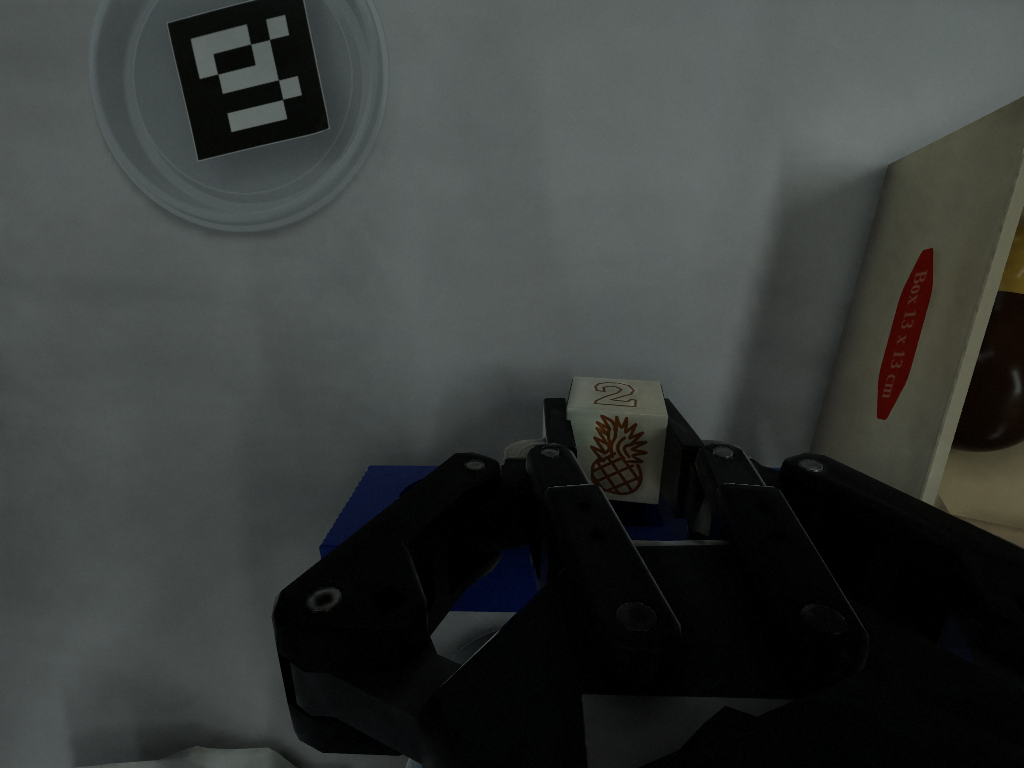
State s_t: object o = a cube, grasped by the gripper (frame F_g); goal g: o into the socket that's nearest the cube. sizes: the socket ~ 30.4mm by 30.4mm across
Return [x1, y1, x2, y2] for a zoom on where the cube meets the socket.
[540, 350, 740, 550]
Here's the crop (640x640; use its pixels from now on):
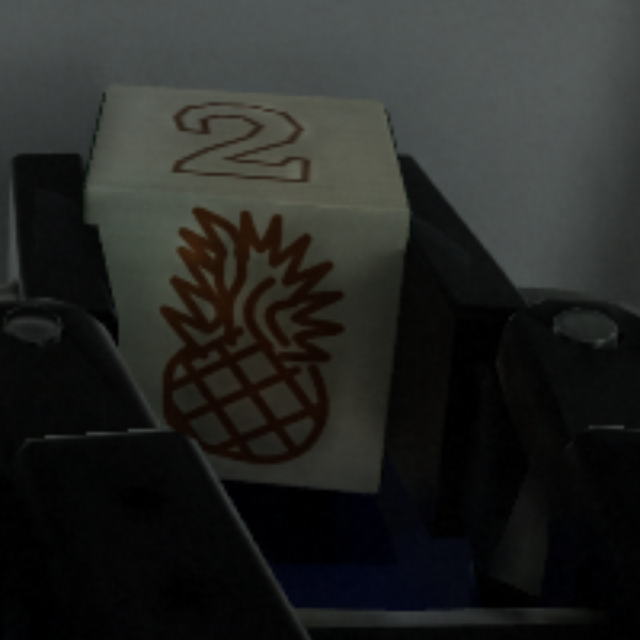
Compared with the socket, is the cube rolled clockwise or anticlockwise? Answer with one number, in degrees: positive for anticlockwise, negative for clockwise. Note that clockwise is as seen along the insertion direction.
-7.9
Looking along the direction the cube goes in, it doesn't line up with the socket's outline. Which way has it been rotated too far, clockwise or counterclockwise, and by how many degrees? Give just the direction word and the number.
clockwise 7.9
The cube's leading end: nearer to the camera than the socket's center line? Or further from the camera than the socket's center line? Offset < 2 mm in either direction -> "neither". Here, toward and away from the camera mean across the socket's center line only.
further
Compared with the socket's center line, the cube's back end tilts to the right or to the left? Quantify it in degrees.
right, 1.1°
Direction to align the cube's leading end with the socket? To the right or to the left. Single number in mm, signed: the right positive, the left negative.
-0.1
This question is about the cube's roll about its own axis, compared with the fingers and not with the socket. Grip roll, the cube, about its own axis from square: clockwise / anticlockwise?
clockwise
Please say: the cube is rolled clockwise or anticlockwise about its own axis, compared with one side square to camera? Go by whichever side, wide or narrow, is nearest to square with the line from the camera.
anticlockwise
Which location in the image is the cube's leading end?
[224, 404]
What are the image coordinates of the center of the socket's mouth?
[219, 475]
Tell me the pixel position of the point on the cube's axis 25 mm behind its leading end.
[241, 182]
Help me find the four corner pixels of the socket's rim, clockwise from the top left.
[66, 399], [338, 401], [401, 565], [80, 562]
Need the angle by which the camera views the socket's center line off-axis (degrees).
57.5°
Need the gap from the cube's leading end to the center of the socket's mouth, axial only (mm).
7.1 mm
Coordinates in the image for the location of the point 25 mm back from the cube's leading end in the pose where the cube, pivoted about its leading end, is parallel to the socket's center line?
[236, 182]
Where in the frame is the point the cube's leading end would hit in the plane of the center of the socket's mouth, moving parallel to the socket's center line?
[221, 462]
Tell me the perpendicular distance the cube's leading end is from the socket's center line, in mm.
2.5 mm
